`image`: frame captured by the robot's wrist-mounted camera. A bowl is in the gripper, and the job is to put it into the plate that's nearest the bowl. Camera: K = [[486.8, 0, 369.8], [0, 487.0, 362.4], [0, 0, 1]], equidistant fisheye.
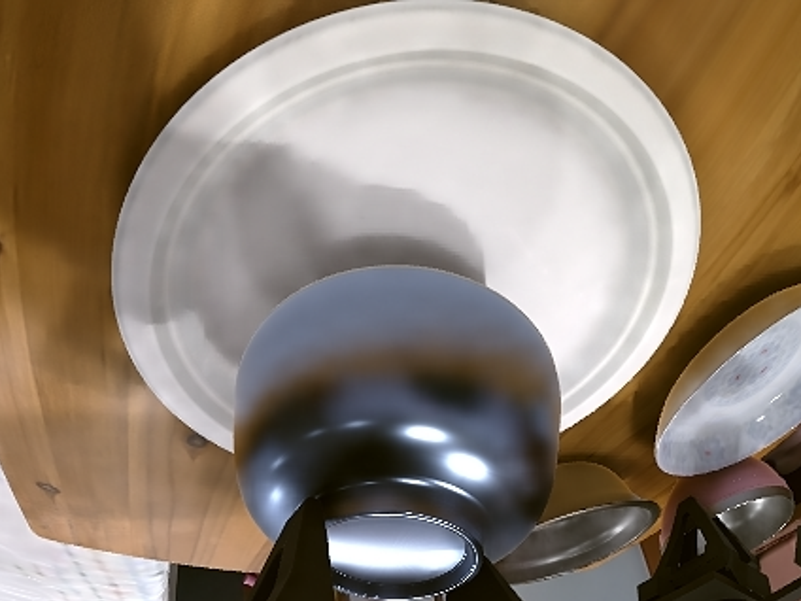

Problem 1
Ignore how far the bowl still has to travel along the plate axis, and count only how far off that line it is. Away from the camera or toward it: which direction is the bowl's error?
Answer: Away from the camera.

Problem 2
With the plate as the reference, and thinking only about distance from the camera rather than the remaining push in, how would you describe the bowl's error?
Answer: Further from the camera than the target

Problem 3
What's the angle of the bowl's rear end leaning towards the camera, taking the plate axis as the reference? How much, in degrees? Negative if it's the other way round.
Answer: +12

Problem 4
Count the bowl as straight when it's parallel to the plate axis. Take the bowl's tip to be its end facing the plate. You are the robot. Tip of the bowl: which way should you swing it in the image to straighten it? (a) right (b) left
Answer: b

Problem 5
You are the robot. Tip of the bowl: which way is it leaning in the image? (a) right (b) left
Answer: a

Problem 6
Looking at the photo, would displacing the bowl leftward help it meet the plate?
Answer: No

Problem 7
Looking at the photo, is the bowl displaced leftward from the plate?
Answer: Yes
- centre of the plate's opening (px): (431, 333)
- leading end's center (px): (397, 411)
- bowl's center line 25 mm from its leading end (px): (395, 466)
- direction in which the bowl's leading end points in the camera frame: [0.07, -0.61, 0.79]

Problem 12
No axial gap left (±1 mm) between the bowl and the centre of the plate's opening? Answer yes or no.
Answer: no
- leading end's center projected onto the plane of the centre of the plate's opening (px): (387, 353)
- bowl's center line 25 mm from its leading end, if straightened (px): (407, 473)
